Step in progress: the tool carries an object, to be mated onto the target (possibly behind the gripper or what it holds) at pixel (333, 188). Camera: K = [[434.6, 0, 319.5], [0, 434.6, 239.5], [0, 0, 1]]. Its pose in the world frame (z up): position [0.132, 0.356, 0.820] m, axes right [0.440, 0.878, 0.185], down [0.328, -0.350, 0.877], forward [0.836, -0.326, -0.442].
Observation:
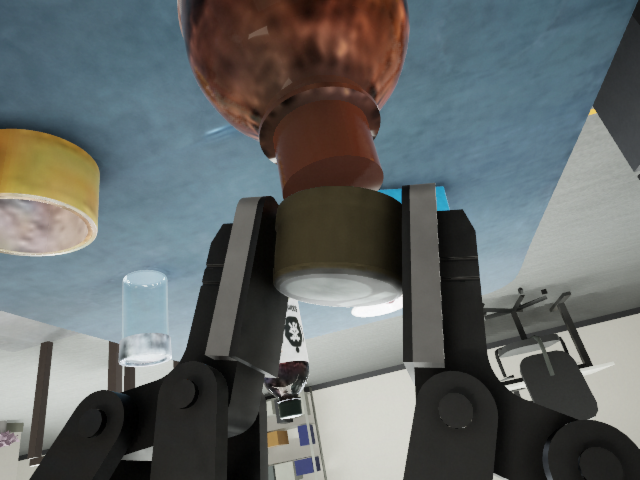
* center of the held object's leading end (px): (342, 217)
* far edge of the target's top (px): (339, 212)
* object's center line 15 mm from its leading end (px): (339, 278)
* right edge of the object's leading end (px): (408, 217)
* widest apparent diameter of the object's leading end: 132 px
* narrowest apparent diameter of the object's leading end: 58 px
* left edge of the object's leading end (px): (278, 218)
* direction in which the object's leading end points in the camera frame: [0.06, -0.92, 0.39]
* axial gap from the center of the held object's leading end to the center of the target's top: 9 mm
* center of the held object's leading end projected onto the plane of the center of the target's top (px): (334, 188)
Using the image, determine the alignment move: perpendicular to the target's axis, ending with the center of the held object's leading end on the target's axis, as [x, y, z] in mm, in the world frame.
[-0.2, -0.3, 0.0]
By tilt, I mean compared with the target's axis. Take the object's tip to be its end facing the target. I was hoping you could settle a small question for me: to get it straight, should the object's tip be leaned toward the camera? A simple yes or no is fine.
No
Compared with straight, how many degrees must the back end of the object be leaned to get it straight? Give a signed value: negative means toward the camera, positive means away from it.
-1.8°
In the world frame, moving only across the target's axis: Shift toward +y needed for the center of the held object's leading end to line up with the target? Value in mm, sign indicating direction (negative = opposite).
0
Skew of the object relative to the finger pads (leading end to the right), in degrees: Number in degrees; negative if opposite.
-0.4
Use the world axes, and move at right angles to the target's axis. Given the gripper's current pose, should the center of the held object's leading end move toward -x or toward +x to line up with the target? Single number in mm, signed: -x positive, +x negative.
0
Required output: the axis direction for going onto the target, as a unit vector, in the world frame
[0.00, 0.00, -1.00]
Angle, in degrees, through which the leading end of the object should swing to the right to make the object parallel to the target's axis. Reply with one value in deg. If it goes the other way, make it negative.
-14.7
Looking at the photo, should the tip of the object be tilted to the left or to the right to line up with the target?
To the left.
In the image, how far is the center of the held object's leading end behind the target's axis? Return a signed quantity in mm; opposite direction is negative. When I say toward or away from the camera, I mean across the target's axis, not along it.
0
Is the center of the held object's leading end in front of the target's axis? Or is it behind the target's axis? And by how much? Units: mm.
0 mm
